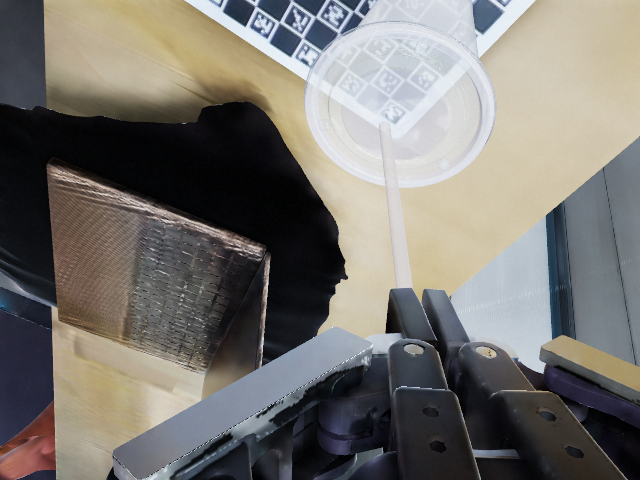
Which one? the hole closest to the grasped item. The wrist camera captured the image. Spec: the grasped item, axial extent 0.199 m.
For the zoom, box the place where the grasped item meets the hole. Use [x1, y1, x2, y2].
[350, 90, 450, 190]
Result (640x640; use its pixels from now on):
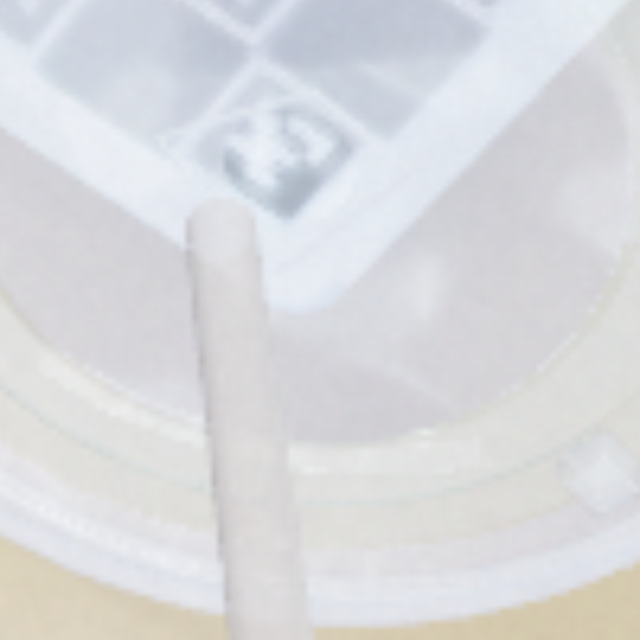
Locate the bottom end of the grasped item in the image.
(220, 228)
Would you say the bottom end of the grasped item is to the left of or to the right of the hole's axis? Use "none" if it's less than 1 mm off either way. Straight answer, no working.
left
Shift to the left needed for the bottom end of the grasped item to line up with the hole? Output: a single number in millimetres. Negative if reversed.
-3
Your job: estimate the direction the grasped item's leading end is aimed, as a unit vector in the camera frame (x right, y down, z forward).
[0.03, -0.66, 0.75]
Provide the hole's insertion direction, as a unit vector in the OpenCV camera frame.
[0.23, -0.73, 0.64]
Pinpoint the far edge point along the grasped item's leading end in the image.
(213, 261)
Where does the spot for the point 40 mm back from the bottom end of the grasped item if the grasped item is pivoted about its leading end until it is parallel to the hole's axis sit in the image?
(138, 545)
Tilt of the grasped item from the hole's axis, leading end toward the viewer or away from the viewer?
away
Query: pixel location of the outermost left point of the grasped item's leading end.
(184, 223)
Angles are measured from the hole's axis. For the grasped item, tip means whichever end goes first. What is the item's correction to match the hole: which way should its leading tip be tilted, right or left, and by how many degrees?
Right, 11 degrees
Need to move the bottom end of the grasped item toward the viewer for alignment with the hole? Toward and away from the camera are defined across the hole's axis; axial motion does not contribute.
yes
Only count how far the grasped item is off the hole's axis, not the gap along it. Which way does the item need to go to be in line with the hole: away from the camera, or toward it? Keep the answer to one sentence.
It needs to go toward the camera.
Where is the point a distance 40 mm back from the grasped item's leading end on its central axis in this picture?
(253, 498)
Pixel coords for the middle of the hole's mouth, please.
(274, 182)
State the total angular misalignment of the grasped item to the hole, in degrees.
14 deg
